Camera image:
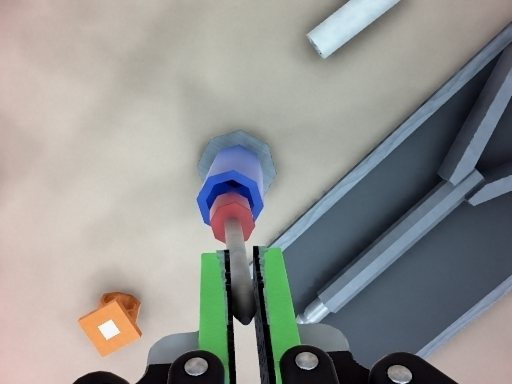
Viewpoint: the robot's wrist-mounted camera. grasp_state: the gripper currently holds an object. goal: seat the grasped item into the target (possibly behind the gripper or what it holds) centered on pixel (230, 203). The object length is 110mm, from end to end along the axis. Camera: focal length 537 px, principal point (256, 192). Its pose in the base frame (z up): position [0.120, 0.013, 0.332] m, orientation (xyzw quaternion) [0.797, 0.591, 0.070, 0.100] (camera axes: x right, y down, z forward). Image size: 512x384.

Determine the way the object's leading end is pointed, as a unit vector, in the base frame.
[-0.01, -0.09, -1.00]
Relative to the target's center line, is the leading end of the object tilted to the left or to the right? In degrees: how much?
5 degrees left
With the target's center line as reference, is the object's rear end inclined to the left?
No
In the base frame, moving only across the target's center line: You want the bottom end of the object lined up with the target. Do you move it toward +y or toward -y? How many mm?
0.4 mm -y
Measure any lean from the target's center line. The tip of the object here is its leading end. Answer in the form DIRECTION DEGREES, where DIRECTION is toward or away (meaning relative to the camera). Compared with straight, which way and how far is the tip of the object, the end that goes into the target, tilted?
away 2
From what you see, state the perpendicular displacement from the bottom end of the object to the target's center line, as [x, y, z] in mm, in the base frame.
[-1.6, -0.4, 0.0]
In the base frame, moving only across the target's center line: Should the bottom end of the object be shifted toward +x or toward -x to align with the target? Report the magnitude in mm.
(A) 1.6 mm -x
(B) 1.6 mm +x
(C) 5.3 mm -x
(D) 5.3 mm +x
A
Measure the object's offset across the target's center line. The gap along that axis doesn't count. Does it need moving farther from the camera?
No.
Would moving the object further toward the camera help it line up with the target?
Yes
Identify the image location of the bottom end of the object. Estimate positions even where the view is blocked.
(230, 211)
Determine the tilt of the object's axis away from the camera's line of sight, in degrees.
15
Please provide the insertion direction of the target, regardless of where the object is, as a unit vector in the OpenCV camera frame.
[0.01, -0.24, 0.97]
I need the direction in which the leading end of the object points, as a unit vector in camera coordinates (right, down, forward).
[-0.08, -0.22, 0.97]
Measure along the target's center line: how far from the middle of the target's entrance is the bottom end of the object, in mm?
10.0 mm
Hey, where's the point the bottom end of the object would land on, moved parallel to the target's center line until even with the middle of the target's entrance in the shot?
(231, 205)
